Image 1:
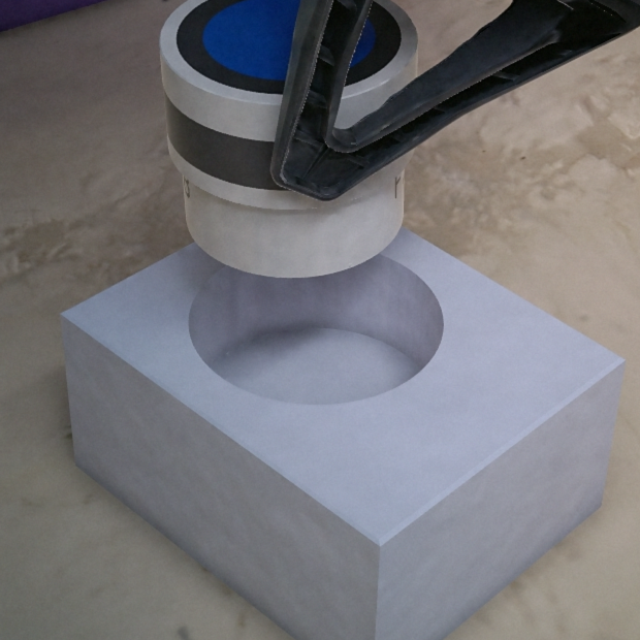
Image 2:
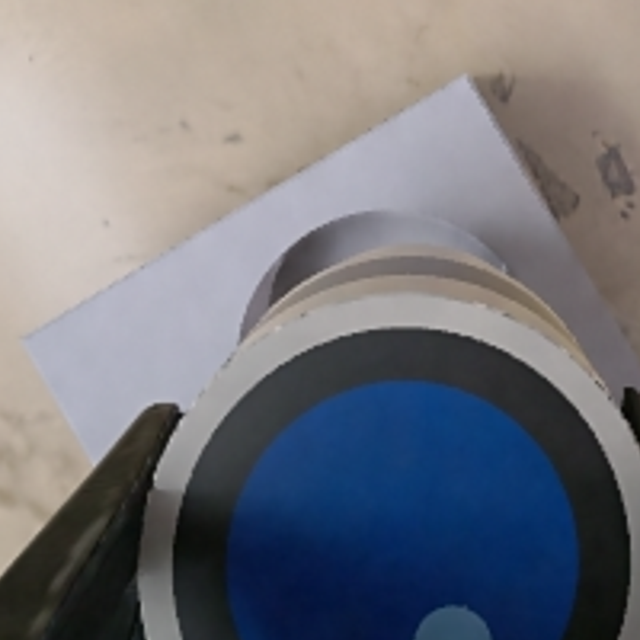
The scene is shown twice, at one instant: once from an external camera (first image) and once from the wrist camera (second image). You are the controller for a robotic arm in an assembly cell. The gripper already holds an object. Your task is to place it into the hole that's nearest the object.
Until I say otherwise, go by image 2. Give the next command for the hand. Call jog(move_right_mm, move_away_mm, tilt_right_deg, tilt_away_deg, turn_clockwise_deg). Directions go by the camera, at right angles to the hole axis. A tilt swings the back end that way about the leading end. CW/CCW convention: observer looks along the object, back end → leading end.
jog(-5.4, 4.8, 0, 2, 0)

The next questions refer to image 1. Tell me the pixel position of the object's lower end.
(295, 212)

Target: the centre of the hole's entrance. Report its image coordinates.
(317, 319)

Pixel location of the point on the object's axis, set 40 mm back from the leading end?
(290, 60)

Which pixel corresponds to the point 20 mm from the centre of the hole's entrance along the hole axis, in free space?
(318, 251)

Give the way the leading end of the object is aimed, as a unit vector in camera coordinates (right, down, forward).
[-0.06, 0.79, 0.61]

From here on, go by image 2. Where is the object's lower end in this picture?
(413, 395)

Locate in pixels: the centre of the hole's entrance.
(387, 361)

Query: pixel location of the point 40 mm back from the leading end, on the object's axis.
(405, 528)

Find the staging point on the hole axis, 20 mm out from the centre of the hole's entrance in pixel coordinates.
(380, 402)

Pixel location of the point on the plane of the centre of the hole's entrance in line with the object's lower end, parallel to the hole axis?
(417, 340)

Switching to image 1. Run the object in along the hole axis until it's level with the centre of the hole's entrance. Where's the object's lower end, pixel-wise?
(294, 305)

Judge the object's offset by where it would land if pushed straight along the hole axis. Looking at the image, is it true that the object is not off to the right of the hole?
Yes
